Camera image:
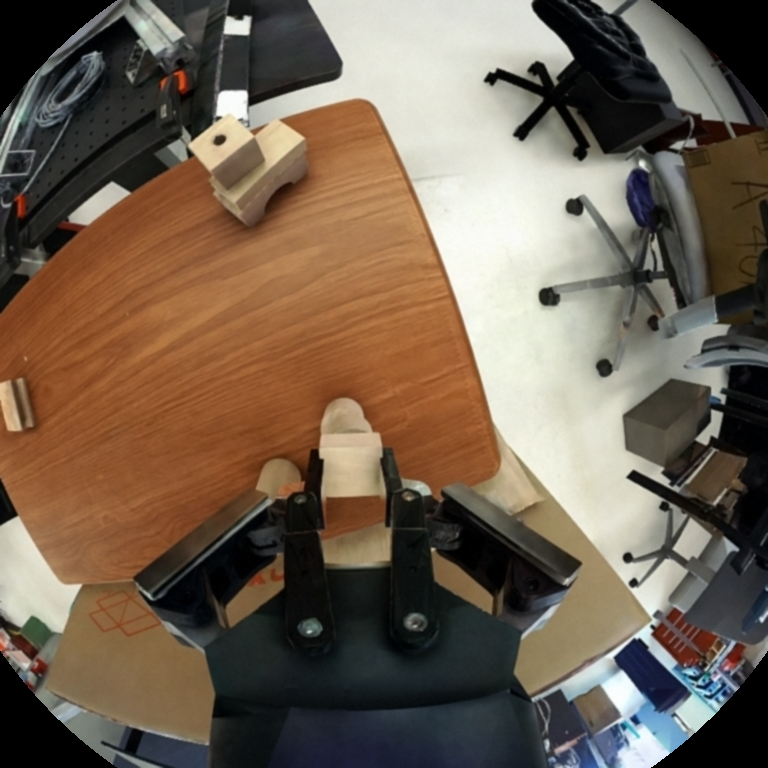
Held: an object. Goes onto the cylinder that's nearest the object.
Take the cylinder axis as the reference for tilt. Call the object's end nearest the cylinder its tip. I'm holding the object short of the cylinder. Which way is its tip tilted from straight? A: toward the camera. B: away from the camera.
A
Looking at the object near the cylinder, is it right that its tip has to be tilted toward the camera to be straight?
No
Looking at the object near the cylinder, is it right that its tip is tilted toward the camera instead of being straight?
Yes
